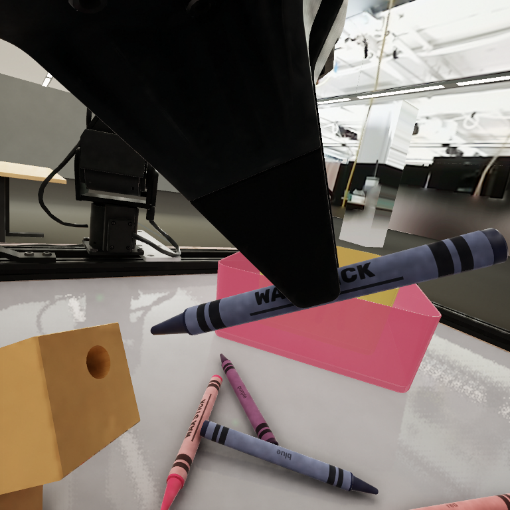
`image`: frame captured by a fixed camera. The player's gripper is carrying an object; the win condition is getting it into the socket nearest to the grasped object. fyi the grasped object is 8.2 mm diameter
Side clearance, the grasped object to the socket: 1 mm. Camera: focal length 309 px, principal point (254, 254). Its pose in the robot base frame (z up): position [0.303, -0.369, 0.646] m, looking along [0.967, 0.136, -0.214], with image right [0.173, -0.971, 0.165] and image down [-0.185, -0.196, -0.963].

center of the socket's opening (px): (98, 361)
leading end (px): (152, 331)
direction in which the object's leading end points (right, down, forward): [-0.92, 0.28, 0.29]
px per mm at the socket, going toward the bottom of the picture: 3.3
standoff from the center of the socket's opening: 19 mm

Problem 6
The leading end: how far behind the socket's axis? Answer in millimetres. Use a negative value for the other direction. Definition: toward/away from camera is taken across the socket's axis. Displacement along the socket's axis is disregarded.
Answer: +2

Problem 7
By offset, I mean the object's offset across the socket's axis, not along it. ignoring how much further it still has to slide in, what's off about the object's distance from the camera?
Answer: it's too far

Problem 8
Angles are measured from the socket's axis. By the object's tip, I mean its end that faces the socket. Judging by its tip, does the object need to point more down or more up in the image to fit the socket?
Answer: down

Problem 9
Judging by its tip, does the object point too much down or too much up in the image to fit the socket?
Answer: up

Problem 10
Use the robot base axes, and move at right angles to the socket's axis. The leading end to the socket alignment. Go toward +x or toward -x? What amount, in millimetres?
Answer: 3 mm -x

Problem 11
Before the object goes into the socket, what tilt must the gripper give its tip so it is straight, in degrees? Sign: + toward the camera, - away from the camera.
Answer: +6.8°

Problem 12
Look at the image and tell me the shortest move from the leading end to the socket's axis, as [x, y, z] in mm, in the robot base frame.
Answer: [-2.6, -1.9, -3.0]

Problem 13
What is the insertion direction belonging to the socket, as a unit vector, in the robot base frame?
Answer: [-0.06, 0.87, -0.49]

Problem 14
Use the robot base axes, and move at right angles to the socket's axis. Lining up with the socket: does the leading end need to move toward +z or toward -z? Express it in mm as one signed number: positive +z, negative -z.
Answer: -3
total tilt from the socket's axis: 7.4°
